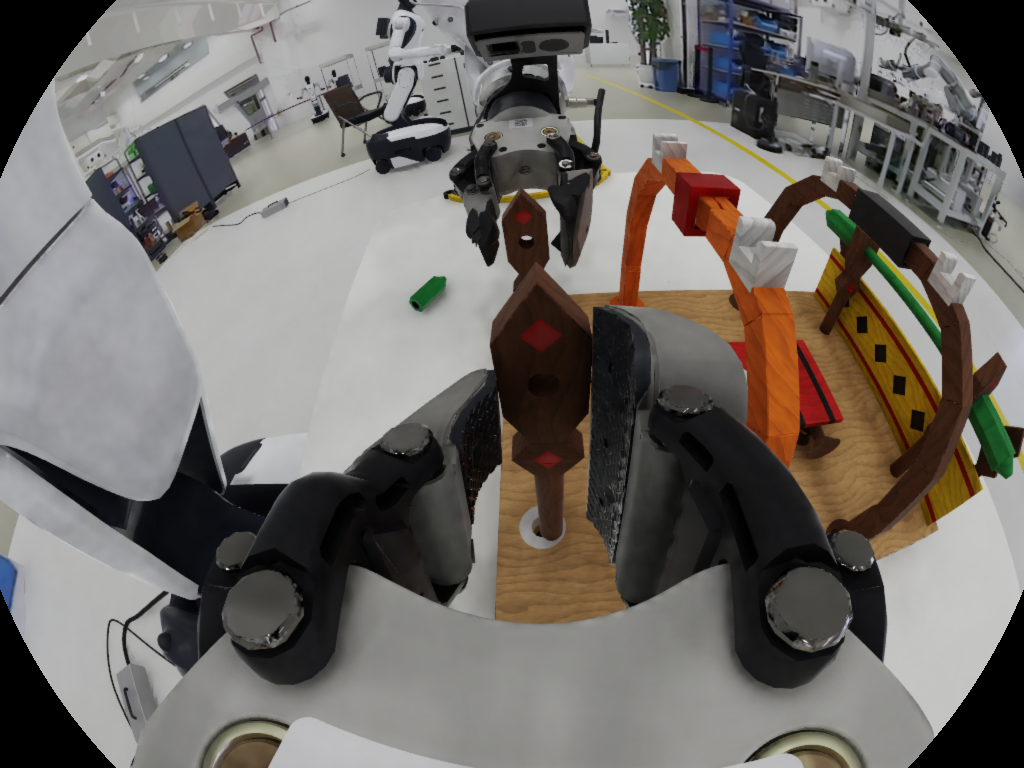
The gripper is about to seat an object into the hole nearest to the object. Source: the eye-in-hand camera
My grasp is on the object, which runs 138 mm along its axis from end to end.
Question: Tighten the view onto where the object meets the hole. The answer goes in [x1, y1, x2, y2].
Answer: [500, 490, 600, 590]
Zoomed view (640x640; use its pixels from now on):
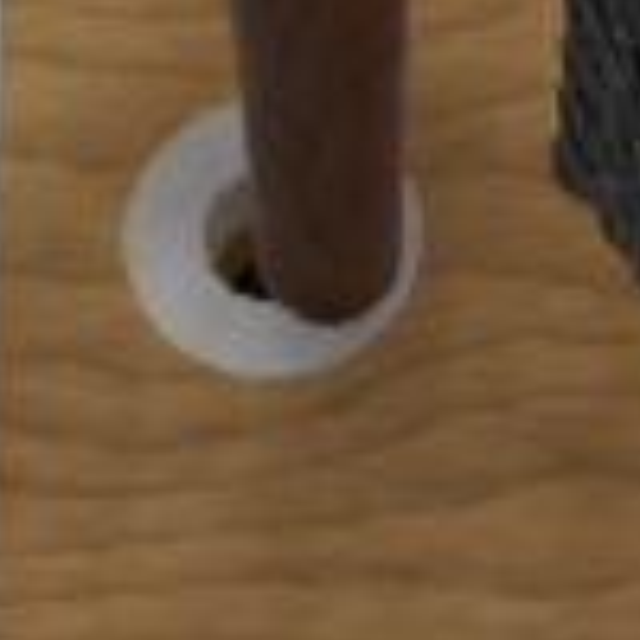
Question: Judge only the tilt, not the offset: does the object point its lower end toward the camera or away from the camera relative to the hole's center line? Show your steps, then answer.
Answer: If it were straight, the object would be seen about 16° from end-on
It's seen about 22° from end-on
Its top leans 22 - 16 = 6° away from the camera, so its lower end points toward the camera
Final answer: Toward
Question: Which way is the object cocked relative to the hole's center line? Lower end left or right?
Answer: Left
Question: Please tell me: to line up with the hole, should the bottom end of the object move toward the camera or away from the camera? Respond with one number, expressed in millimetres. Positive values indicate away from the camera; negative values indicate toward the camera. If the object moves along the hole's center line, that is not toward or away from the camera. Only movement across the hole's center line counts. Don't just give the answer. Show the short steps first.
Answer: Lower end at (330, 275), hole at (272, 235)
Gap along the axis ≈ 7.2 mm
Pushed straight in, it lands at (333, 300)
Its miss has a component of 74.2 px toward the camera
Scale that way ≈ 11.71 px/mm
Offset = 74.2 / 11.71 = 6.3 mm
Final answer: +6.3
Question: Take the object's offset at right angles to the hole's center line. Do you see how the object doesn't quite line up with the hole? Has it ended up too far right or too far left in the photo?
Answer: It's ended up too far right.
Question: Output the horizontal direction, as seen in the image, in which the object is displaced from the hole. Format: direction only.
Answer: right
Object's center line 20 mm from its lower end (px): (325, 167)
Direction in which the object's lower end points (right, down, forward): [0.10, 0.71, 0.70]
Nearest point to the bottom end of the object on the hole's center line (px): (267, 208)
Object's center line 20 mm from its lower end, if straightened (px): (320, 197)
